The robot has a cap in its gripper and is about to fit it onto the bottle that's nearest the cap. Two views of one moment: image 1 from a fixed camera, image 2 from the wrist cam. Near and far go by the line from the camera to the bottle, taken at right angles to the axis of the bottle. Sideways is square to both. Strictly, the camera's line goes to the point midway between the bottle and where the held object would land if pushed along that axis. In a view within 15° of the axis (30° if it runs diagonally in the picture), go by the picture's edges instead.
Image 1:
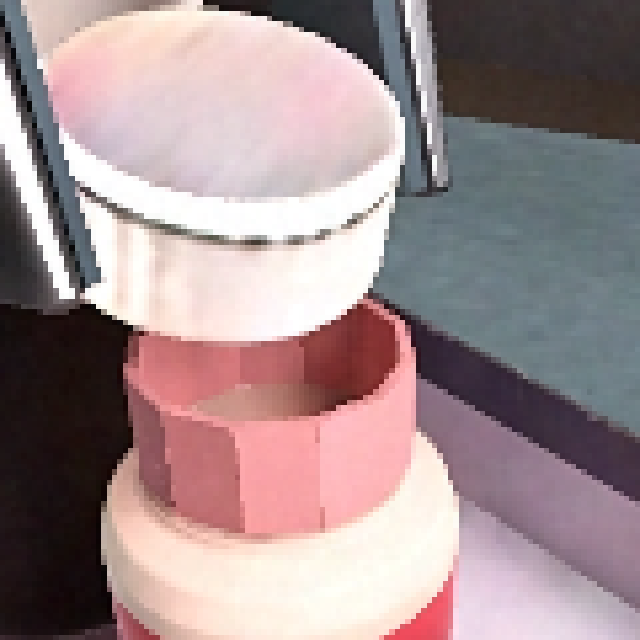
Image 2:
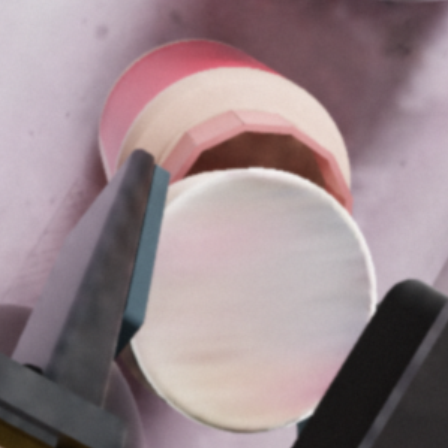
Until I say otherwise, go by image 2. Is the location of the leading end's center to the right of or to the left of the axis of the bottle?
left
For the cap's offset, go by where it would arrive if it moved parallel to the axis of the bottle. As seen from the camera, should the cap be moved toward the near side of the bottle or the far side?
near
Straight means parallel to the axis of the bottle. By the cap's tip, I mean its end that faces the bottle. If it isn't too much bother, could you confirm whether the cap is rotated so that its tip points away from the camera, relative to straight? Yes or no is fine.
Yes
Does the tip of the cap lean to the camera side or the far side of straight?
It leans to the far side, by 7°.
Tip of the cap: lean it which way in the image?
Right
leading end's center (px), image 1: (216, 234)
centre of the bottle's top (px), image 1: (269, 347)
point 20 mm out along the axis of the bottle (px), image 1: (258, 191)
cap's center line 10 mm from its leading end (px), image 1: (220, 166)
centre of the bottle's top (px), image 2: (259, 218)
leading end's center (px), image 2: (223, 290)
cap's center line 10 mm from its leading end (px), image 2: (241, 295)
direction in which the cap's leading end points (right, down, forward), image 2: [-0.37, 0.11, 0.92]
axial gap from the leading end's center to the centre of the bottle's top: 9.9 mm
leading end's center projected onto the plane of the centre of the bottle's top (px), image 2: (215, 273)
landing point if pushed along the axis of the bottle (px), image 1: (223, 306)
